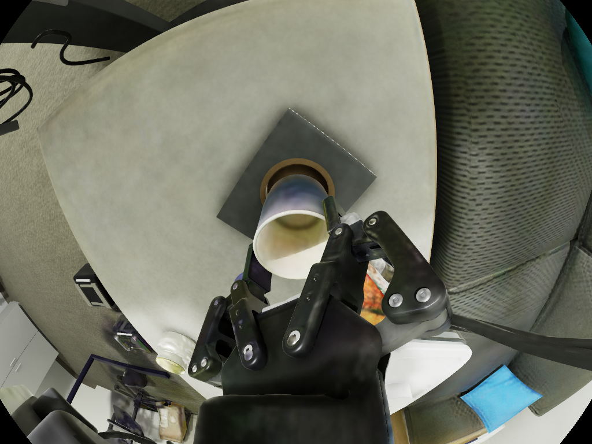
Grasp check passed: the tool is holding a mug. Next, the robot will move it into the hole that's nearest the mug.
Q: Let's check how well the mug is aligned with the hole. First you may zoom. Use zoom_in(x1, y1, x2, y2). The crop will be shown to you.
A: zoom_in(210, 150, 370, 310)
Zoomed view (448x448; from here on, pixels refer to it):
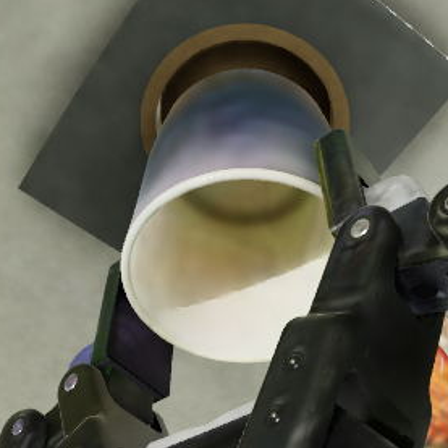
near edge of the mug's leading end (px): [247, 67]
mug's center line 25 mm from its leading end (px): [245, 185]
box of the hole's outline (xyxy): [156, 40, 333, 206]
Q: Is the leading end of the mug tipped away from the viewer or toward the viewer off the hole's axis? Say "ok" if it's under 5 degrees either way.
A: toward
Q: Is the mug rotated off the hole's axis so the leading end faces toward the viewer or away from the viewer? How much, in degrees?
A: 7 degrees toward
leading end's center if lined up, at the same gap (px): [244, 142]
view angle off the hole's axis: 21 degrees
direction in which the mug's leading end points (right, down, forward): [0.00, -0.57, 0.82]
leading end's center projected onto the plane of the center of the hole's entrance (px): [245, 127]
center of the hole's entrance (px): [244, 127]
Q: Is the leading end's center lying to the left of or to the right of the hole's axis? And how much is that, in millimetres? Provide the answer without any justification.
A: 0.4 mm right
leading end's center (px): [245, 143]
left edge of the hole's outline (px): [155, 124]
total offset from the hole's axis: 0.5 mm
